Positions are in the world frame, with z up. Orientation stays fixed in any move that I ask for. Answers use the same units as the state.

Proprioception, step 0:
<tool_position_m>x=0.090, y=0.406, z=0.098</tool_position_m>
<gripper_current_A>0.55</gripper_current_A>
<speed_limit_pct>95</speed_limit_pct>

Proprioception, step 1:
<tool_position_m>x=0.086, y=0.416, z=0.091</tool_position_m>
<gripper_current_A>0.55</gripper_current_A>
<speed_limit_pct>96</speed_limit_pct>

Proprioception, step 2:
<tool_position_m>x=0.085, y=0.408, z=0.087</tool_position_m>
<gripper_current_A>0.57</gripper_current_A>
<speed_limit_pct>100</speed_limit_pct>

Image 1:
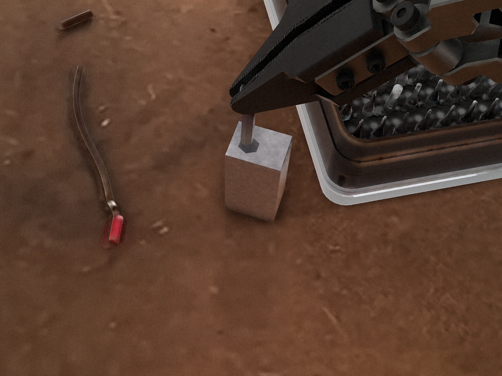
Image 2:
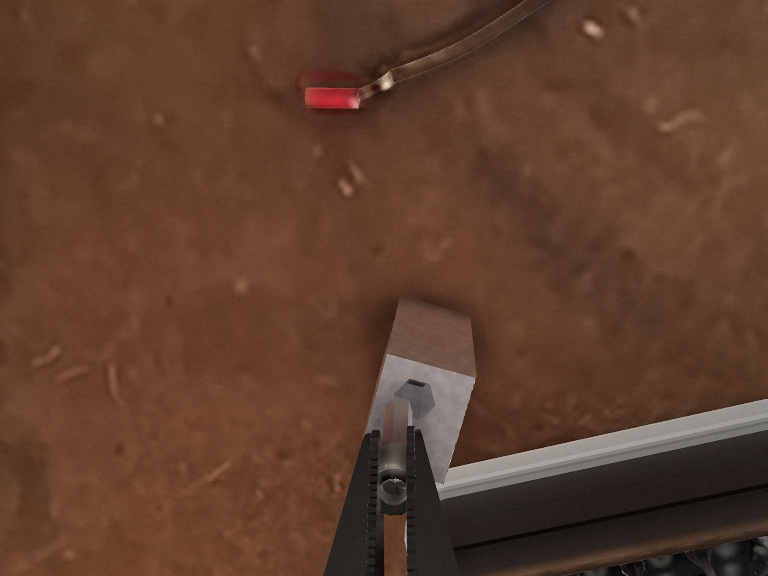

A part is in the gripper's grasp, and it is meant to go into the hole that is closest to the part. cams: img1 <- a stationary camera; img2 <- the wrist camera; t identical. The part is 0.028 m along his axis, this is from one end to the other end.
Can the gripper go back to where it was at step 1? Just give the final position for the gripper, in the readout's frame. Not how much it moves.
x=0.086, y=0.416, z=0.091

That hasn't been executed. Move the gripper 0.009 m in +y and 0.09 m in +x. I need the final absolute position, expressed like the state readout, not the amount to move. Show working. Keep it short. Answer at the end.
Now at x=0.085, y=0.408, z=0.087
Move by x=0.090, y=0.009, z=0.000
x: 0.085 + 0.090 = 0.175
y: 0.408 + 0.009 = 0.417
z: 0.087 + 0.000 = 0.087
So: x=0.175, y=0.417, z=0.087

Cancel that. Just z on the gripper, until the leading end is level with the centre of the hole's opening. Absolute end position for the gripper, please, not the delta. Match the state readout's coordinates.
x=0.085, y=0.408, z=0.080
